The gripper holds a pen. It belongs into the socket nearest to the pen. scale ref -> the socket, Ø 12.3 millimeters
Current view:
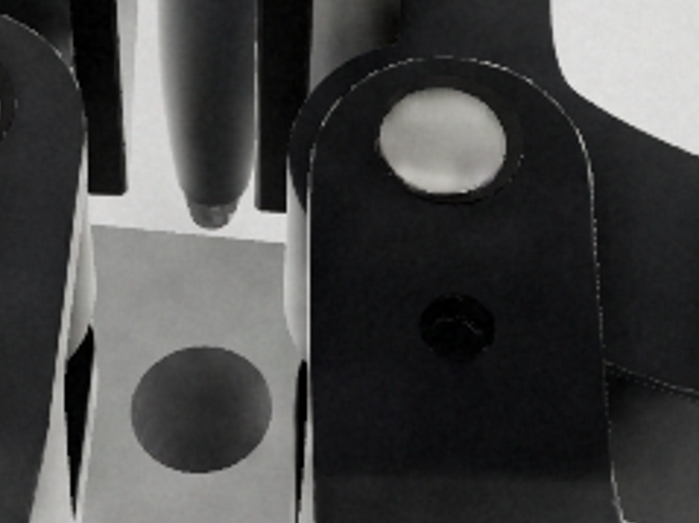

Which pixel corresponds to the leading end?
(211, 213)
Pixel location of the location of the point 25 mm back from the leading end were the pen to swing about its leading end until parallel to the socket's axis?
(183, 33)
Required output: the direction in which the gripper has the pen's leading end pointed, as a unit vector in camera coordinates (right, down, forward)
[-0.03, 0.45, 0.89]
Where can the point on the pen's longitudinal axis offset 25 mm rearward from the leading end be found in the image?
(218, 51)
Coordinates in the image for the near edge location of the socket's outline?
(211, 472)
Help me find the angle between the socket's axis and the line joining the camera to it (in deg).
27 deg
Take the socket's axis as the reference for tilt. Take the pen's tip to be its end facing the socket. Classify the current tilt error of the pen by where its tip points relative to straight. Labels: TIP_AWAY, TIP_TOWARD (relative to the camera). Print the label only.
TIP_AWAY
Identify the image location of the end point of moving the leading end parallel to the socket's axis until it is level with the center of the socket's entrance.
(232, 343)
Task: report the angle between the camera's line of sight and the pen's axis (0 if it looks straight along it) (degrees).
27 deg
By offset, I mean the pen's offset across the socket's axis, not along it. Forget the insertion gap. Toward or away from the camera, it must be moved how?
Toward the camera
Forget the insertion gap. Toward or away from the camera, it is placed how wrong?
Too far away from the camera
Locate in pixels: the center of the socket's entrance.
(201, 408)
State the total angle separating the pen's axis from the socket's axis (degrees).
7 deg
